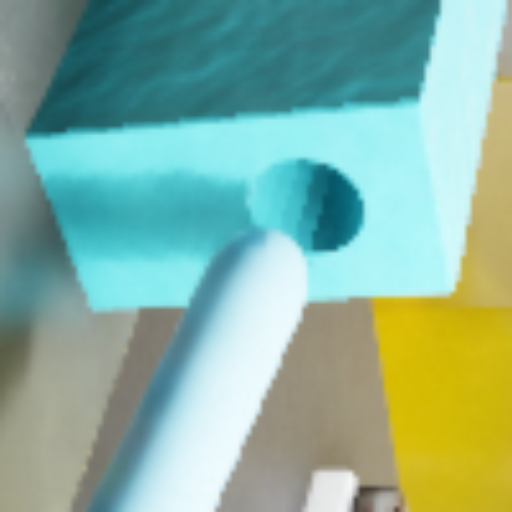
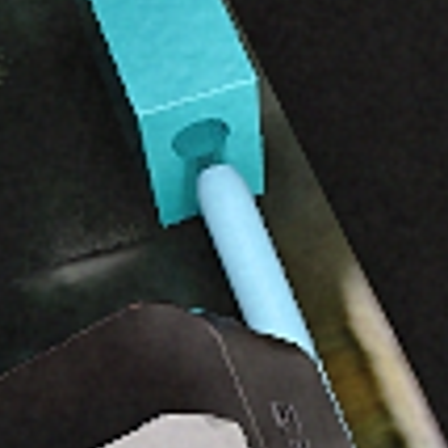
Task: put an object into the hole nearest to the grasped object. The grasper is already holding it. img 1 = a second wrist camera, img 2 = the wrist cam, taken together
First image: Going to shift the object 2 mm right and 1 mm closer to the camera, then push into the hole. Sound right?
Not yet. Tilt the object's rear end 6° right and 3° closer to the camera, pivoting on its leading end. Then make that move, and push it straight in.
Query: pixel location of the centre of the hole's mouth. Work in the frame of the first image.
(306, 207)
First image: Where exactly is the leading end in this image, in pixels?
(267, 257)
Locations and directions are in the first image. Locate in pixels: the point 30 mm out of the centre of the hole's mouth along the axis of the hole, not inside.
(237, 449)
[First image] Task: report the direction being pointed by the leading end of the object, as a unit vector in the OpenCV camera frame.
[0.34, -0.74, 0.58]
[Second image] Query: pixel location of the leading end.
(215, 175)
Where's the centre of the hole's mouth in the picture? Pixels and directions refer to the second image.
(200, 138)
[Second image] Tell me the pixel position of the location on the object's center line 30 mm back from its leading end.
(277, 327)
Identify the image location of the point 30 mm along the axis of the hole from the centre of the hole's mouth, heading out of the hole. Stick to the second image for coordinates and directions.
(260, 280)
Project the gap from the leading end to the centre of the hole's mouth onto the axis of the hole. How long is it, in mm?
7 mm
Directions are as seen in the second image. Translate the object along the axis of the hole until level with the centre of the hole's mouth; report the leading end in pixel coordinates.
(202, 145)
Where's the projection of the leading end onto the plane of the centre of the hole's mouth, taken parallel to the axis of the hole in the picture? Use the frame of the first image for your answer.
(282, 210)
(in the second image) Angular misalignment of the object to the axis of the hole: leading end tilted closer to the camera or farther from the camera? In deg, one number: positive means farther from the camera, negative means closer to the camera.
-7
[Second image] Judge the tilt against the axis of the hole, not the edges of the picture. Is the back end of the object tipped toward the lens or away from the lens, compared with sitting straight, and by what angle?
Away from the lens, 7°
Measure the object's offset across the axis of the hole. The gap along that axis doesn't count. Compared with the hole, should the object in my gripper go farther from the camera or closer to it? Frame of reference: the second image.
It should go closer to the camera.
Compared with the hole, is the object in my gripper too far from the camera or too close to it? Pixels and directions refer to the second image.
It's too far from the camera.
